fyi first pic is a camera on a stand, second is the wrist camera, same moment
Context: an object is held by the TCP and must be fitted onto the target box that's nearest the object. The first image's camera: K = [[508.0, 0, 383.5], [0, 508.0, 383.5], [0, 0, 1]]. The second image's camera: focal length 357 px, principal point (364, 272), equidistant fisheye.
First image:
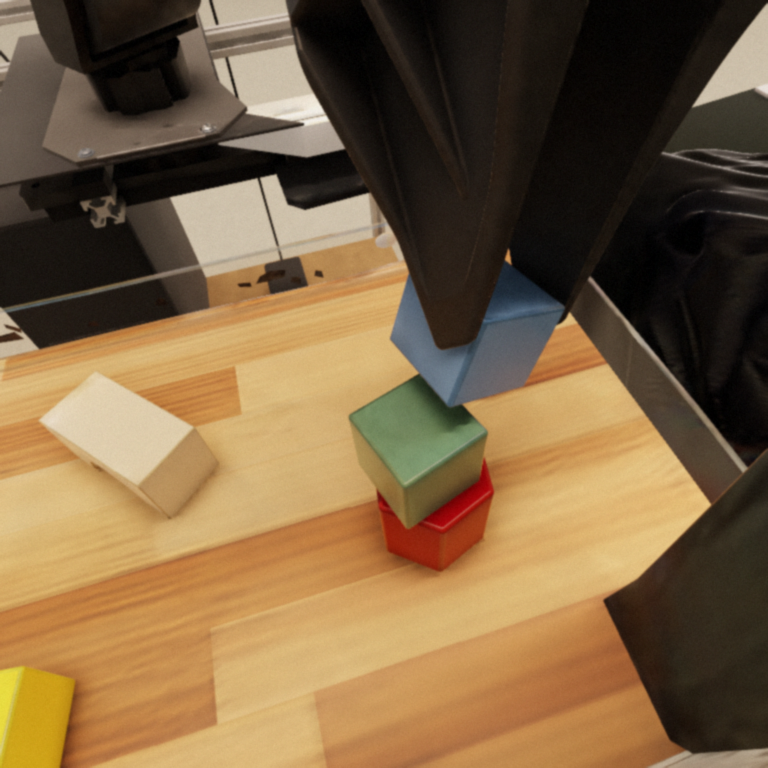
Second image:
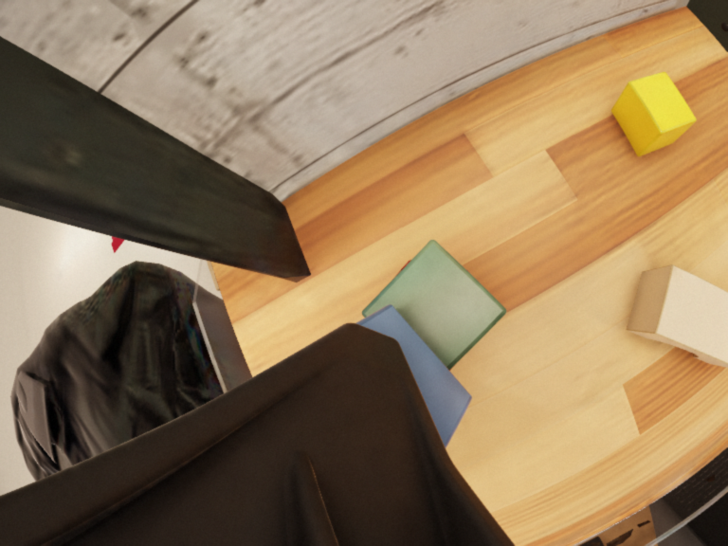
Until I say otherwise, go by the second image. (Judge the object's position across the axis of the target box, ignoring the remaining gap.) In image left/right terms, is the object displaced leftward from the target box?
Yes
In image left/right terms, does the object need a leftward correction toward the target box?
No
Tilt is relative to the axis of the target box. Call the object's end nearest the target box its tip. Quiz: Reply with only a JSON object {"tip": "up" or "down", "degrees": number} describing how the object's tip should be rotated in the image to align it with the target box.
{"tip": "down", "degrees": 15}
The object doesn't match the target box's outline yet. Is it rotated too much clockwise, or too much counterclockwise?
It's rotated too much clockwise.
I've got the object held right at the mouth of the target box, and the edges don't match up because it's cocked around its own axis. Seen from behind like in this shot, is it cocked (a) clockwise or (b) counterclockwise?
a
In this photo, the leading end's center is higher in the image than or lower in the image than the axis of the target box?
lower
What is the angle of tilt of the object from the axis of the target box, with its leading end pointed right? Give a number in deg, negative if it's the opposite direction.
14
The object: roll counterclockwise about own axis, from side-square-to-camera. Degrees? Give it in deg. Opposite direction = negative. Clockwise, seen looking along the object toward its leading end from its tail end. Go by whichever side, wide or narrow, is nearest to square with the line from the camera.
-6
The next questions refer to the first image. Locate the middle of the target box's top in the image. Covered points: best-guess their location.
(416, 422)
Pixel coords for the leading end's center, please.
(455, 363)
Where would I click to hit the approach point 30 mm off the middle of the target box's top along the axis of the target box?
(414, 353)
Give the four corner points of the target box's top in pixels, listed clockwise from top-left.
(345, 414), (427, 366), (490, 431), (404, 488)
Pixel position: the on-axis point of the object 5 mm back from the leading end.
(461, 350)
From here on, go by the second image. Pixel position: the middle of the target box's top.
(432, 312)
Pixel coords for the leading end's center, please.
(394, 380)
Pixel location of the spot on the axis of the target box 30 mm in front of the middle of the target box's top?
(418, 314)
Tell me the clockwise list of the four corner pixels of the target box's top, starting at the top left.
(432, 236), (509, 311), (431, 388), (358, 312)
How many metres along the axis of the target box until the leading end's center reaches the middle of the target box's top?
0.007 m
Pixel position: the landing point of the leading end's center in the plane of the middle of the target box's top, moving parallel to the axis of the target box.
(399, 375)
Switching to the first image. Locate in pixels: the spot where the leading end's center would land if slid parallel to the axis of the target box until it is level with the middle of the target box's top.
(454, 377)
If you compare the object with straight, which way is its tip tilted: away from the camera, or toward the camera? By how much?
Toward the camera, 14 degrees
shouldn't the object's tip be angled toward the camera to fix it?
no
